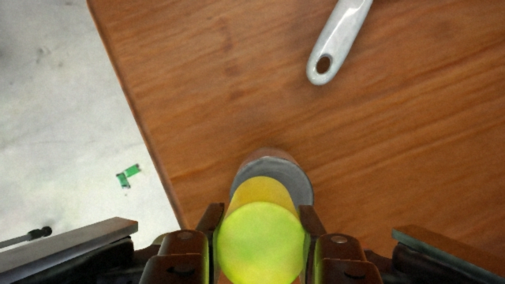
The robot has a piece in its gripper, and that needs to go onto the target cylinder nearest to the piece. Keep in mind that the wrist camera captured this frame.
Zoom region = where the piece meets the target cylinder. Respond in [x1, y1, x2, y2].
[120, 64, 340, 284]
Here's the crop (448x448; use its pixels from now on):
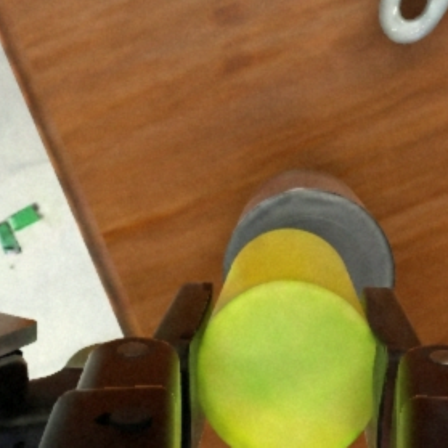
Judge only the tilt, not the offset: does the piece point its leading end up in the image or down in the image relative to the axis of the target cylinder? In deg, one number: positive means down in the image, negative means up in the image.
1
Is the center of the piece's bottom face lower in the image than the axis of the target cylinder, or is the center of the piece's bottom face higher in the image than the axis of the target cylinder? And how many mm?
2.1 mm lower
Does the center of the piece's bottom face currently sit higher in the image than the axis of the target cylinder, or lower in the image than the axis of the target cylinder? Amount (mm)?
2.1 mm lower
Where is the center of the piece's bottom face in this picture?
(288, 288)
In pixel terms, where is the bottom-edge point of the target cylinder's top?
(308, 360)
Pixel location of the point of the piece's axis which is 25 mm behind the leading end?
(288, 316)
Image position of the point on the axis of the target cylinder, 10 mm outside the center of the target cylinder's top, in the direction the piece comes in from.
(309, 285)
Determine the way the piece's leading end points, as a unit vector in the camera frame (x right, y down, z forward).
[0.03, -0.04, 1.00]
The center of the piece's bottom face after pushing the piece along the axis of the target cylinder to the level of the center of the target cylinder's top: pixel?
(288, 283)
